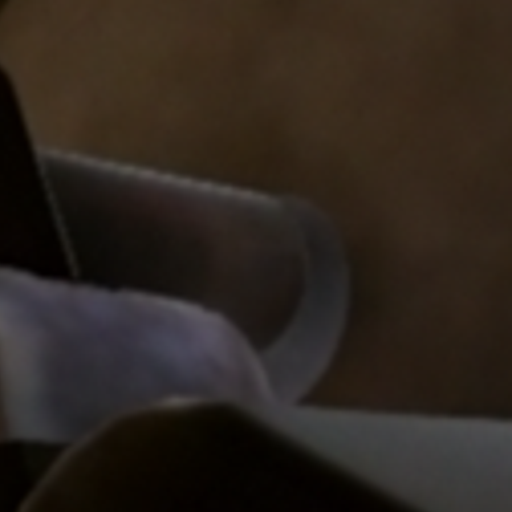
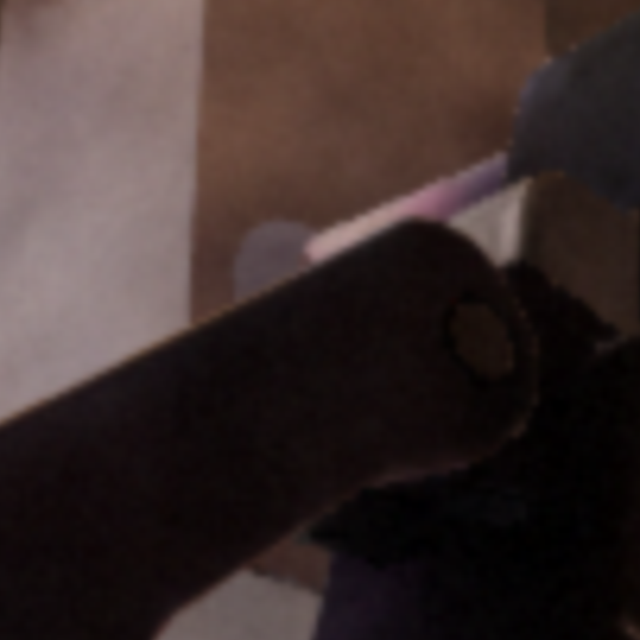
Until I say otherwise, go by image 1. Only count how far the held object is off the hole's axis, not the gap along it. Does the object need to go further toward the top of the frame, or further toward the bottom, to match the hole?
Further toward the bottom
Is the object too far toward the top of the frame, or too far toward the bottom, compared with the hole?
Too far toward the top
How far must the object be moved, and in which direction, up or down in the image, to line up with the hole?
2.4 mm down
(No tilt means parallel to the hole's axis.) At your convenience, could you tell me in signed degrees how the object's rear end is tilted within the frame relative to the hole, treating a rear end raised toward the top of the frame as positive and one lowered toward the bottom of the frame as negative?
-5°
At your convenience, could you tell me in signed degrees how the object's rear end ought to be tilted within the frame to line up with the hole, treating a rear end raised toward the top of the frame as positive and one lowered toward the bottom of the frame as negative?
+5°
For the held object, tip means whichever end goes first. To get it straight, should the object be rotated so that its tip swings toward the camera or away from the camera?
Toward the camera
